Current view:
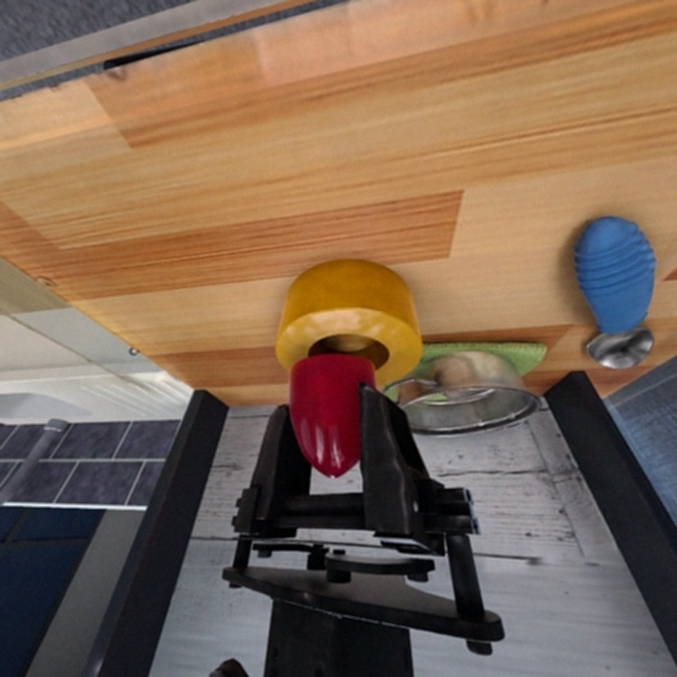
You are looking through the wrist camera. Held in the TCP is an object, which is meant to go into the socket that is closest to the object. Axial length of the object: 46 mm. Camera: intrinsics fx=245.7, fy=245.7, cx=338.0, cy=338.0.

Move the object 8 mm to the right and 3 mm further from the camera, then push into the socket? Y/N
No. Tilt the object's tail end 5° to the left and 7° nearer to the camera, pivoting on its leading end. Then make that move, and push it straight in.
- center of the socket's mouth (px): (348, 358)
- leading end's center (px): (332, 371)
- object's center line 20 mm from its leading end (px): (333, 412)
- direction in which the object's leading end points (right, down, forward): [-0.06, -0.87, 0.49]
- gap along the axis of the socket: 10 mm
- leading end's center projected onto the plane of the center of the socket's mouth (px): (332, 355)
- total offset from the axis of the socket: 9 mm
